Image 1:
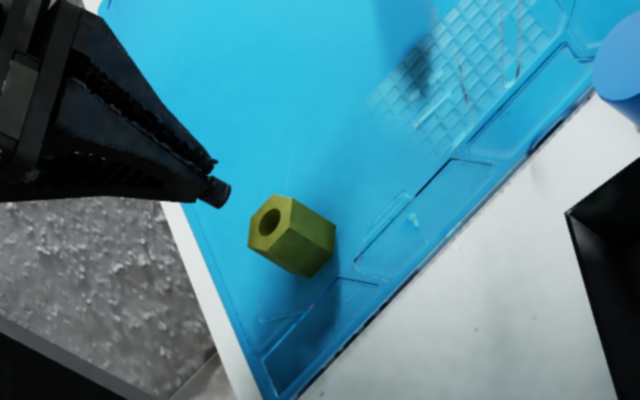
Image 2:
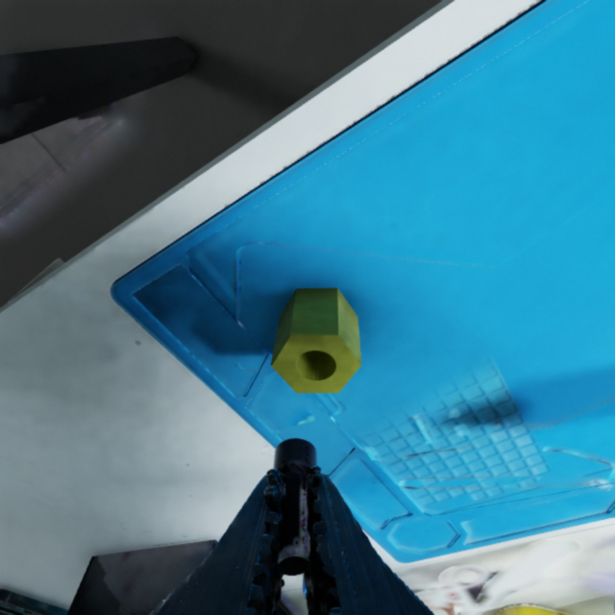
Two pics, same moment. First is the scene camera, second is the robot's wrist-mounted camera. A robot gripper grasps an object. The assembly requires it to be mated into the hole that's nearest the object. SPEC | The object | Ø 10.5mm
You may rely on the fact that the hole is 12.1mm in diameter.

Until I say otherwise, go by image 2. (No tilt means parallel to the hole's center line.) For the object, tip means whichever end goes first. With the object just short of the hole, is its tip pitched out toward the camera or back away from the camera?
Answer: Back away from the camera
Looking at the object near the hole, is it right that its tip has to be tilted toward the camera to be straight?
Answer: Yes
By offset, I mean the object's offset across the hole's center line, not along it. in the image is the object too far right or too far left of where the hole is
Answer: too far left
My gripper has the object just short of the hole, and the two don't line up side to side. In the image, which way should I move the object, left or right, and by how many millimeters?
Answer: Right, 3.9 mm
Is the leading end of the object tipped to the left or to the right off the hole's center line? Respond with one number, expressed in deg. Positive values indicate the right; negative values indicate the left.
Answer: -3
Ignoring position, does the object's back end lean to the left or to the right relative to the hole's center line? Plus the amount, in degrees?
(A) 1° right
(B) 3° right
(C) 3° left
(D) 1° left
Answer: B
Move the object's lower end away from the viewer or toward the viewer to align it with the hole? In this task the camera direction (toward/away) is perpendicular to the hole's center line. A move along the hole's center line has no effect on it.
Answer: toward
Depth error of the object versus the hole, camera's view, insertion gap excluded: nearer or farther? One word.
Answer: farther
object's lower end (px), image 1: (223, 196)
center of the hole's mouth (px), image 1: (269, 222)
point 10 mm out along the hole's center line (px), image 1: (251, 211)
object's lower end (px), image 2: (295, 454)
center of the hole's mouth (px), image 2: (315, 365)
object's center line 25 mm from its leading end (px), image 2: (294, 551)
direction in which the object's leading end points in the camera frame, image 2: [-0.02, -0.42, 0.91]
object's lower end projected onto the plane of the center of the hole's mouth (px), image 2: (302, 374)
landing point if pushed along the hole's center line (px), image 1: (274, 228)
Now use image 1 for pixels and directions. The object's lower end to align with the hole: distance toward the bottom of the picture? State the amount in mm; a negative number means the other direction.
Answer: -1.0
